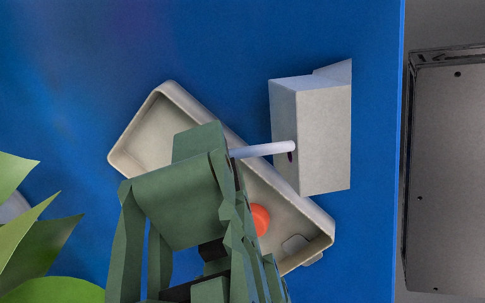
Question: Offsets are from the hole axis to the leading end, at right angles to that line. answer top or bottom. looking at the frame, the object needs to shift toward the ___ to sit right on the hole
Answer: bottom

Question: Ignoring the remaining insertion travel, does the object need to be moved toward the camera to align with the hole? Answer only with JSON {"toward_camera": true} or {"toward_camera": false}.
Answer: {"toward_camera": false}

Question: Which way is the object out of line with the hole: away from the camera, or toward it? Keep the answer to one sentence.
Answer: It is out of line toward the camera.

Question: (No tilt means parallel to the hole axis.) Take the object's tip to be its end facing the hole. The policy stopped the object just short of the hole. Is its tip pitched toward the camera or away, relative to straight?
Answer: Its tip is pitched away from the camera.
